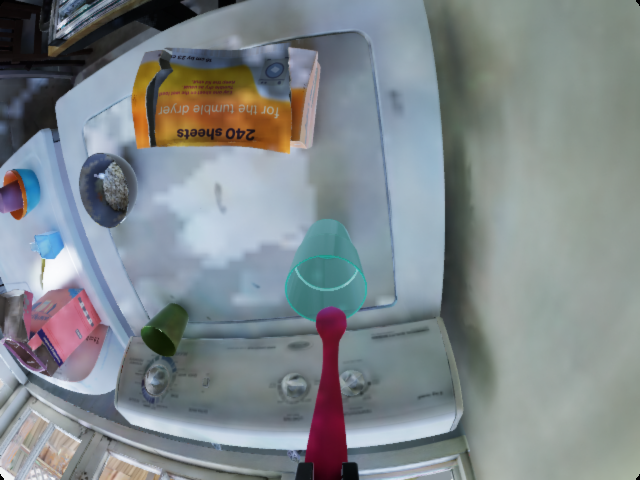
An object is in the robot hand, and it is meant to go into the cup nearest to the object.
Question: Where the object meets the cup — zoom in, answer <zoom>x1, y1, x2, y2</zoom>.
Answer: <zoom>230, 180, 440, 390</zoom>
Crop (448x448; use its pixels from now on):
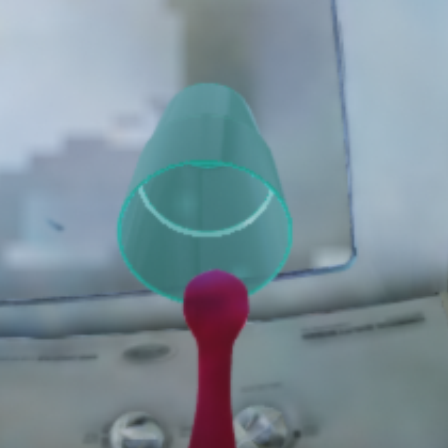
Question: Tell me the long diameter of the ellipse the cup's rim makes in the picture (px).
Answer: 169 px
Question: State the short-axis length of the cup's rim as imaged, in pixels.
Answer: 138 px
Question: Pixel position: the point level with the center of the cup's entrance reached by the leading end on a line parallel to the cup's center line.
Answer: (217, 216)
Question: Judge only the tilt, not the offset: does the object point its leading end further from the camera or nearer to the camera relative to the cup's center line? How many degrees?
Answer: Further, 5 deg
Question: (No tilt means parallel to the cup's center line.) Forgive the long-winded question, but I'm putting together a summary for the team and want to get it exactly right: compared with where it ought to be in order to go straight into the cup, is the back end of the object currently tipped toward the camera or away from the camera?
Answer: Toward
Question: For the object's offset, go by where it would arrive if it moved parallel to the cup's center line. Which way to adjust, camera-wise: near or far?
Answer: Far.
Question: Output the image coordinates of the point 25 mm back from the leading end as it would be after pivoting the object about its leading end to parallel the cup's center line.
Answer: (216, 311)
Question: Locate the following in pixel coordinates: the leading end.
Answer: (217, 271)
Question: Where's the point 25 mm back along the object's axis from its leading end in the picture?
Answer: (216, 307)
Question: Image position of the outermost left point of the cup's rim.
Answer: (120, 236)
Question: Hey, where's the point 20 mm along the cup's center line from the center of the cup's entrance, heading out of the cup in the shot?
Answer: (203, 263)
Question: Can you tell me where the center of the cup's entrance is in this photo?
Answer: (204, 239)
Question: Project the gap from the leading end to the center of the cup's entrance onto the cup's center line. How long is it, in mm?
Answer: 43.2 mm
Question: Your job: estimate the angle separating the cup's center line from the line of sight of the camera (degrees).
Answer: 34 deg
